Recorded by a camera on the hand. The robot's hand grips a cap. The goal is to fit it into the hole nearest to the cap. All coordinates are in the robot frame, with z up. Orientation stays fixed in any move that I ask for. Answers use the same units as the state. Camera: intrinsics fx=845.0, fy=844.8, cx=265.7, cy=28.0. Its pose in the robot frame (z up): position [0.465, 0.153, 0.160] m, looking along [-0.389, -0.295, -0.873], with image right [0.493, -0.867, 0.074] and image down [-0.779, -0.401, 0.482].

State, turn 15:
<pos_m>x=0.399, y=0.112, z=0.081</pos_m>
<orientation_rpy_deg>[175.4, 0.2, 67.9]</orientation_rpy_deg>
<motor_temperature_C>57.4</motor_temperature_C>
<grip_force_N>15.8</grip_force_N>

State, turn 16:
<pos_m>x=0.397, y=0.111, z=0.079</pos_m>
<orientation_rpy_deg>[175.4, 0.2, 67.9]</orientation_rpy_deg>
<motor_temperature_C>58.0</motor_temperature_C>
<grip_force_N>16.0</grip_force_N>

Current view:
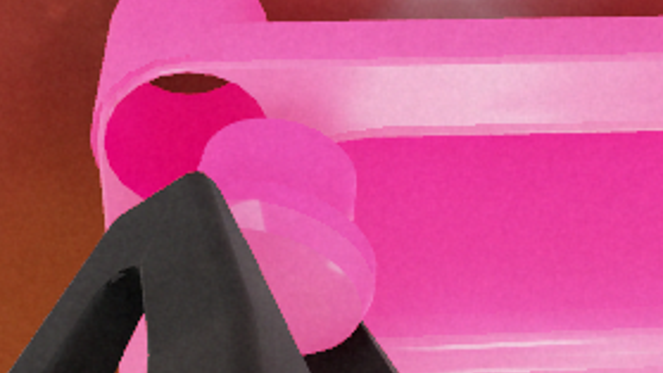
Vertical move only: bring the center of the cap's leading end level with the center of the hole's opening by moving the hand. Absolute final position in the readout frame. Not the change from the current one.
x=0.397, y=0.111, z=0.074
